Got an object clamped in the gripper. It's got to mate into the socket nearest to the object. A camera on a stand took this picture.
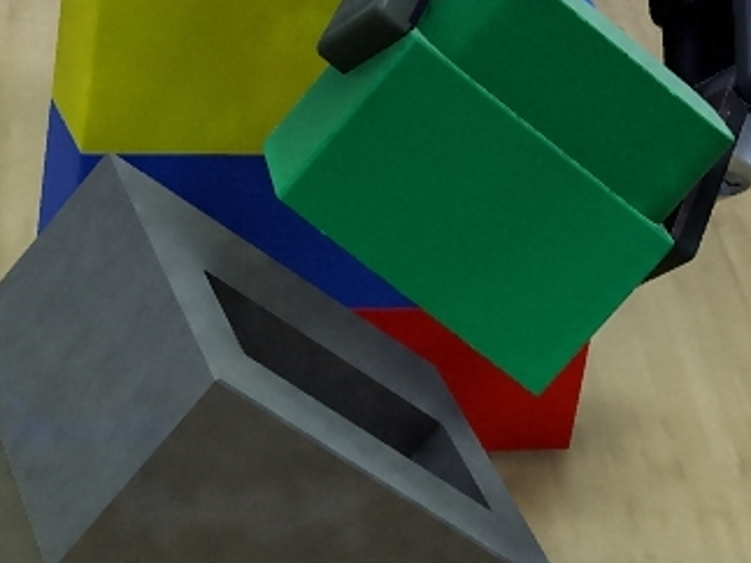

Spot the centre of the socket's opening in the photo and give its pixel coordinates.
(348, 390)

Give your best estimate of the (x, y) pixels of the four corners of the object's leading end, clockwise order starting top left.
(260, 143), (511, 336), (538, 398), (276, 198)

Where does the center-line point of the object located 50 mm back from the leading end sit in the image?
(578, 64)

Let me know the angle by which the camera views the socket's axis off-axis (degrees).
76 degrees

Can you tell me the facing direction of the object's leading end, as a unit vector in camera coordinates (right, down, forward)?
[-0.64, 0.73, 0.25]

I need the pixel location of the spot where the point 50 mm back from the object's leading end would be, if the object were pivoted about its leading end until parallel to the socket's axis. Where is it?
(577, 64)

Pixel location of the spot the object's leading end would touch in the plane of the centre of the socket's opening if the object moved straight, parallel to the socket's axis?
(305, 377)

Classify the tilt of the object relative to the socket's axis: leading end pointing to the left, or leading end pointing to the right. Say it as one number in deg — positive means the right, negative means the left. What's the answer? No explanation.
0

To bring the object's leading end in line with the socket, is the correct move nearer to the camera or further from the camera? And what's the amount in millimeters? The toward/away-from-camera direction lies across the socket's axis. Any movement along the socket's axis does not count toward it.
further, 14 mm

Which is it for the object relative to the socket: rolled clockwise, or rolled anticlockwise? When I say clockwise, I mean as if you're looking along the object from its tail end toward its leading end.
clockwise

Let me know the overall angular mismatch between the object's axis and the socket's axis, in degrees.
1 degree
